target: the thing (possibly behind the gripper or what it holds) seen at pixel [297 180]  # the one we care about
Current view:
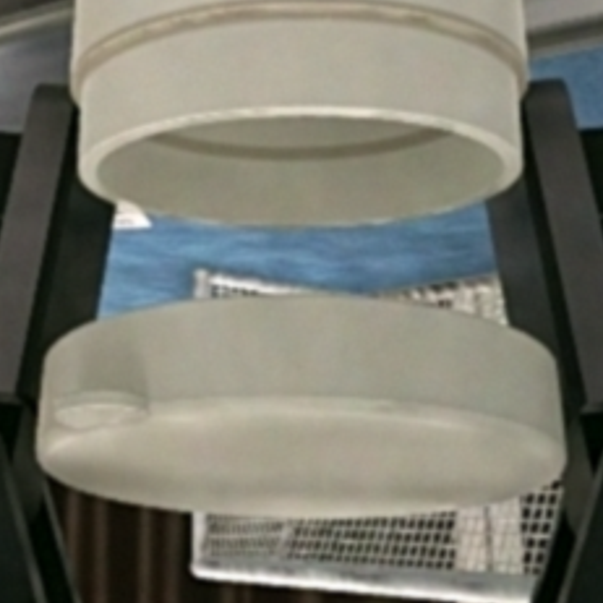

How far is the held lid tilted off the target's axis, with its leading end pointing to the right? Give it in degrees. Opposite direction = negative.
1
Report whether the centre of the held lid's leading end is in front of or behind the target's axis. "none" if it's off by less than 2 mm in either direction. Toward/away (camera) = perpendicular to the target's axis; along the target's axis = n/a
Behind
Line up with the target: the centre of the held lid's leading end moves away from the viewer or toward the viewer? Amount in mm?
Toward, 8.2 mm
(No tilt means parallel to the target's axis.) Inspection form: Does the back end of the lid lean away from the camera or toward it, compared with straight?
The back end leans 10° toward the camera.
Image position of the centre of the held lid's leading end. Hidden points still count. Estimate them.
[296, 377]
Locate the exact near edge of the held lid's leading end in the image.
[296, 291]
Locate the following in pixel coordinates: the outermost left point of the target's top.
[79, 183]
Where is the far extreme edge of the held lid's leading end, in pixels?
[297, 435]
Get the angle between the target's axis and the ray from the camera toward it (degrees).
75°
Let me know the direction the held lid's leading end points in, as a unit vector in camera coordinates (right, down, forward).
[0.03, -0.90, 0.43]
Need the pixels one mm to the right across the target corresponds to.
9.7
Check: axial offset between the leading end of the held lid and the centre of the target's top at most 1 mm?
No
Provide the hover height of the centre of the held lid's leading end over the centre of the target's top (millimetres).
19.5 mm
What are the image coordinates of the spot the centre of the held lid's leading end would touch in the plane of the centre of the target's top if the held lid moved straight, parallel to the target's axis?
[294, 200]
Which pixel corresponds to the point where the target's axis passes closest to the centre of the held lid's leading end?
[300, 369]
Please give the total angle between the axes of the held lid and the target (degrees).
10°
